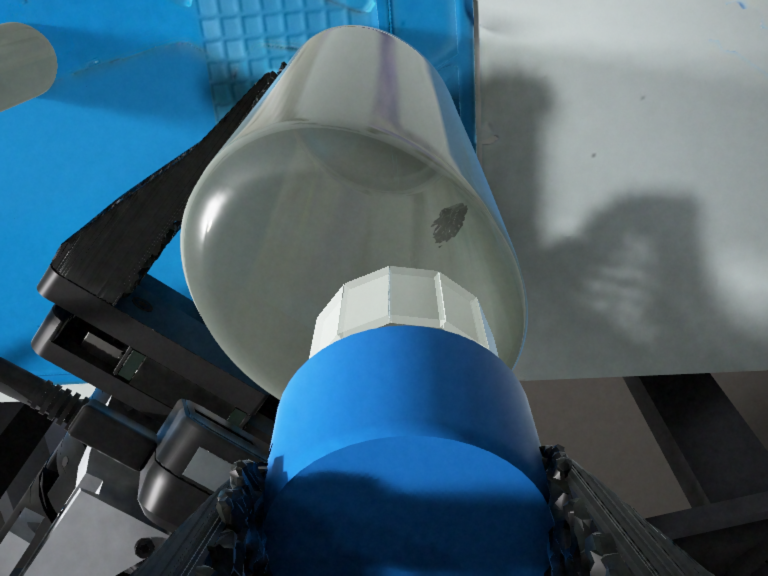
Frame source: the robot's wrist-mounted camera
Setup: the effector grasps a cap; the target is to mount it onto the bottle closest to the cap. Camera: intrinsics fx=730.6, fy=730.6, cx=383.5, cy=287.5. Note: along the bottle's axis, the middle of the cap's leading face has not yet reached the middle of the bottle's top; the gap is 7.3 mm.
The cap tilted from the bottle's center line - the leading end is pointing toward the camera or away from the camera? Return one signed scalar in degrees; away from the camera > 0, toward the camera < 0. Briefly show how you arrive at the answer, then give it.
If it were straight, the cap would be seen about 37° from end-on
It's seen about 40° from end-on
Its back end leans 40 - 37 = 3° away from the camera, so its leading end points toward the camera
Final answer: -3
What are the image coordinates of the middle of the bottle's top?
(404, 405)
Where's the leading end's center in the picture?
(403, 434)
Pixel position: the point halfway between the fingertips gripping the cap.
(405, 494)
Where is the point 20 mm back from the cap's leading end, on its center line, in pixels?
(408, 539)
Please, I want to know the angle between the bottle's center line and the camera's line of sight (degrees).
35 degrees
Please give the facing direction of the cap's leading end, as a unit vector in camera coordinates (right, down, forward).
[-0.01, -0.49, 0.87]
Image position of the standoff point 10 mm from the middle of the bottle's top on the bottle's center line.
(405, 445)
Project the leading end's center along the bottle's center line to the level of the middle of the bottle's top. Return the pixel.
(402, 405)
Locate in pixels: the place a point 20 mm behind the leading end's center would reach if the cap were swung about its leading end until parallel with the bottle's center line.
(406, 532)
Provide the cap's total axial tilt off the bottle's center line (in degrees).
3 degrees
